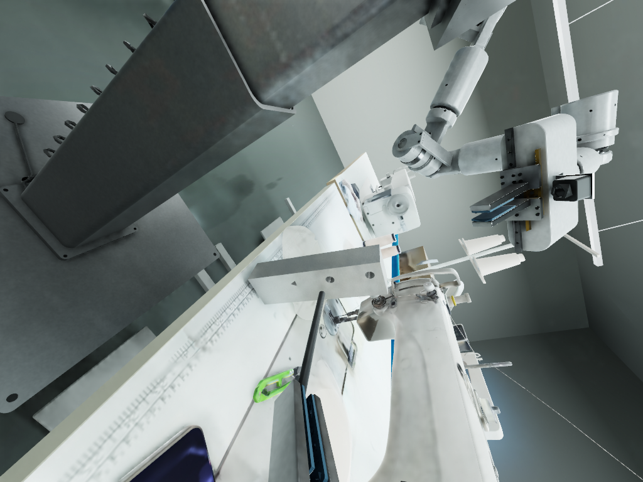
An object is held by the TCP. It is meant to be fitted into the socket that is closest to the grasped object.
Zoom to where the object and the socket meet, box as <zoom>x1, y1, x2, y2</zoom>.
<zoom>290, 240, 390, 340</zoom>
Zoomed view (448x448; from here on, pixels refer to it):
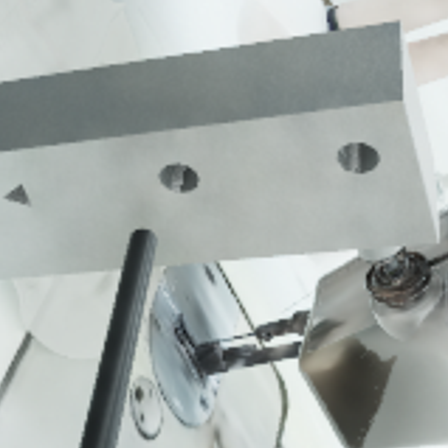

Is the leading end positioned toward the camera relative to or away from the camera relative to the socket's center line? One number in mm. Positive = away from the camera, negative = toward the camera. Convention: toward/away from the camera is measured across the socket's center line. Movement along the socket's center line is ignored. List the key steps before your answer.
Leading end at (143, 239), socket at (179, 178)
Gap along the axis ≈ 22.3 mm
Pushed straight in, it lands at (158, 177)
Its miss has a component of 4.2 px away from the camera
Scale that way ≈ 2.63 px/mm
Offset = 4.2 / 2.63 = 1.6 mm
Answer: +1.6

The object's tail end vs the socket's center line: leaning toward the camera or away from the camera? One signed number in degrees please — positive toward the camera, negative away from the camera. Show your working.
If it were straight, the object would be seen about 49° from end-on
It's seen about 36° from end-on
Its tail end leans 49 - 36 = 13° toward the camera, so its leading end points away from the camera
Answer: +13
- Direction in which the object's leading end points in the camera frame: [0.13, -0.38, 0.92]
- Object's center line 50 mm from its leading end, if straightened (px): (101, 415)
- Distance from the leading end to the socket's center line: 5.7 mm
